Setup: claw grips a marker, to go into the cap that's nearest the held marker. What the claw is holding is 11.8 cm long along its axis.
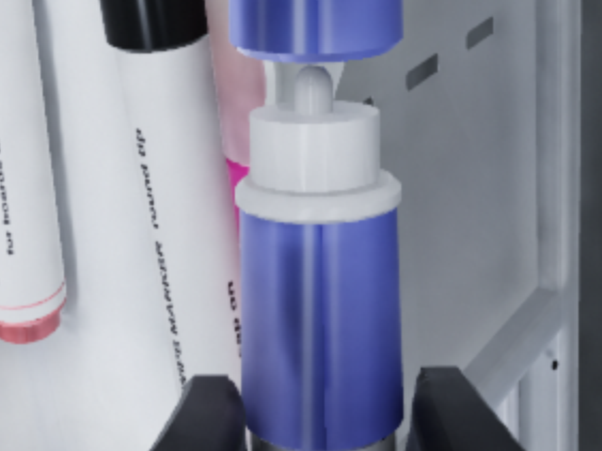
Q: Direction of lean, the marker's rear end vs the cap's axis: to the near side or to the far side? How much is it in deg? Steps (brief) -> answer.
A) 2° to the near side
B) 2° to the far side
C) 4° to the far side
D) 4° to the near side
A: Leading end at (312,64)
30 mm back along its center line: (318,343)
If it were straight, that would be at (319,334)
The difference has a component of 9.3 px to the near side
At about 4.18 px/mm, that's 9.3 / 4.18 = 2.2 mm
Its rear end leans asin(2.2 / 30) = 4° that way, so its leading end points to the far side
Answer: D
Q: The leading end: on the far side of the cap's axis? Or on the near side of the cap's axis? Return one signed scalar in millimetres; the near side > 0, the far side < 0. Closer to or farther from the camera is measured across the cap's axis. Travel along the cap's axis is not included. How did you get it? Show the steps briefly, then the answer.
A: Leading end at (312,64), cap at (316,47)
Gap along the axis ≈ 2.0 mm
Pushed straight in, it lands at (312,45)
Its miss has a component of 1.5 px to the far side
Scale that way ≈ 1.91 px/mm
Offset = 1.5 / 1.91 = 0.8 mm
Answer: -0.8
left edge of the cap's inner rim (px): (243,48)
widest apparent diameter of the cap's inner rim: 145 px
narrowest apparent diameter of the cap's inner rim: 28 px
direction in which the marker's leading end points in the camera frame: [-0.03, -0.98, -0.17]
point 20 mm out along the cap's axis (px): (320,233)
